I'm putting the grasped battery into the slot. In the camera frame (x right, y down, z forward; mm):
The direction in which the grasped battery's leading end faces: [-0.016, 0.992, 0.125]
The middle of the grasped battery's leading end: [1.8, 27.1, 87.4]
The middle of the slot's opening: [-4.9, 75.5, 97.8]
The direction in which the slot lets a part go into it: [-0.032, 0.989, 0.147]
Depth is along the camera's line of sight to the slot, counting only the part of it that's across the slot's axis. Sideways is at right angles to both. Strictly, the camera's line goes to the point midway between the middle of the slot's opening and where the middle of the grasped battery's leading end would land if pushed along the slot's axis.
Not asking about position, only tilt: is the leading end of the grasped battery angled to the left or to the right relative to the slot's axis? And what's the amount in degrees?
1° right
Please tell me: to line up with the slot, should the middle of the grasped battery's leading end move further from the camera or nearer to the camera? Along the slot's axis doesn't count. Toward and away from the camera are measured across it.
further
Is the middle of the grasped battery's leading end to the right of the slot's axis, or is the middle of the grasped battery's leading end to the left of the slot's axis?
right
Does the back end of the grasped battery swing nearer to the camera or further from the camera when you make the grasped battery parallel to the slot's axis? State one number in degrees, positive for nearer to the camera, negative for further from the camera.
1
